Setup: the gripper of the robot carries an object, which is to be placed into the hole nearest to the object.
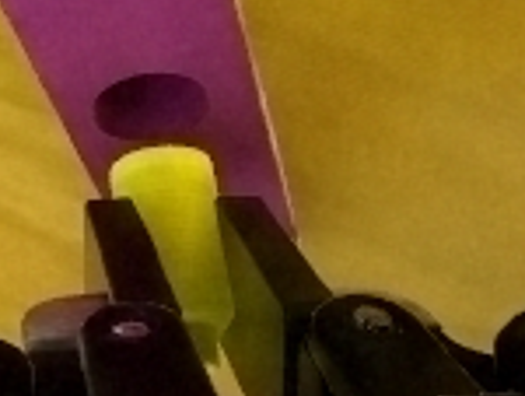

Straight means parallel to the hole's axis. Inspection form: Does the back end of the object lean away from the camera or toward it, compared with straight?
The back end leans 6° away from the camera.
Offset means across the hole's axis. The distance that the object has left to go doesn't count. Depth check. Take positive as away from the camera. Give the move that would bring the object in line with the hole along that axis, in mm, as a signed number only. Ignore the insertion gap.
-1.6
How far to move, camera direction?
1.6 mm toward the camera.
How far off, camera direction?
1.6 mm too far from the camera.
